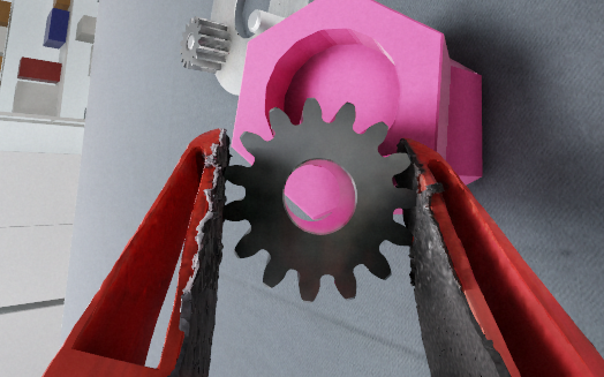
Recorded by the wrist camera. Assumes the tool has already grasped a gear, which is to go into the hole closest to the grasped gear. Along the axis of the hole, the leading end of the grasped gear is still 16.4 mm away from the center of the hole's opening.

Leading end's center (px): [311, 192]
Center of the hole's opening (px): [327, 94]
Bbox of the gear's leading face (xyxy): [235, 115, 389, 274]
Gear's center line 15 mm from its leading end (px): [316, 194]
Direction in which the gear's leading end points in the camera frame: [0.01, 0.20, 0.98]
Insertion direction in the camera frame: [0.44, 0.23, 0.87]
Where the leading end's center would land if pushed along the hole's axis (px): [331, 194]
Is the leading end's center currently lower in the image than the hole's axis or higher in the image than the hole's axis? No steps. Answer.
Lower
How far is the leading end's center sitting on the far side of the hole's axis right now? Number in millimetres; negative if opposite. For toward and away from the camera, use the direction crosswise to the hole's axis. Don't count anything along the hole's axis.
-14.0
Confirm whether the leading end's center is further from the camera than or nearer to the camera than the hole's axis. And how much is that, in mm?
Nearer, 14.0 mm
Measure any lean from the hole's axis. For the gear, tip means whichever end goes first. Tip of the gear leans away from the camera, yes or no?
Yes
